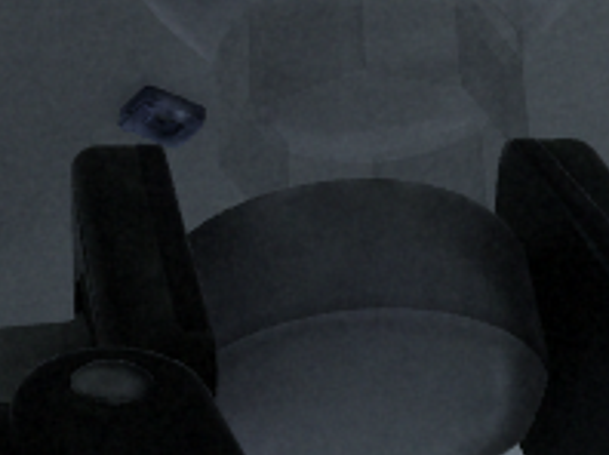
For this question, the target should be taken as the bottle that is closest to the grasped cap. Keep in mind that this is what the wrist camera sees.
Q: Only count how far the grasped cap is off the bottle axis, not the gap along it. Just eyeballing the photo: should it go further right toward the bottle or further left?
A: It should go further right.

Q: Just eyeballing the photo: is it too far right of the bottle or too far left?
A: It's too far left.

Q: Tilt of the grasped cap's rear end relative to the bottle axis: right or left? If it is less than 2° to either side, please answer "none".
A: Right

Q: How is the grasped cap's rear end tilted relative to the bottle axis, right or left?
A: Right

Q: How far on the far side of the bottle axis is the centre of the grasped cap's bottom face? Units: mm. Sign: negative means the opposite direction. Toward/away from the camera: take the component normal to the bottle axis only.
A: +5

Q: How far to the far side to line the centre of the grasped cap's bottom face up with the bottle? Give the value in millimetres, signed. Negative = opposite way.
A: -5

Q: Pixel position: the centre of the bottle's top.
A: (371, 155)

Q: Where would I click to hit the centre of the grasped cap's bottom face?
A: (334, 283)

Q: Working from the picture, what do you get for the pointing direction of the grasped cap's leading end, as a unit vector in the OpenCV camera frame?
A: [-0.02, -0.79, 0.61]

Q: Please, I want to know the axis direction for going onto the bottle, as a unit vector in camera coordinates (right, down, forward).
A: [0.08, -0.79, 0.61]

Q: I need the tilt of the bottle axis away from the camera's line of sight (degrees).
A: 53°

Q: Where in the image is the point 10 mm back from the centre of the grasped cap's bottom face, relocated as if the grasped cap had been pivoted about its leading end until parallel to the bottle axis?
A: (337, 393)

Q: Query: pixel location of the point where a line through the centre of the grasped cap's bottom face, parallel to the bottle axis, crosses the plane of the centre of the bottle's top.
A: (331, 190)
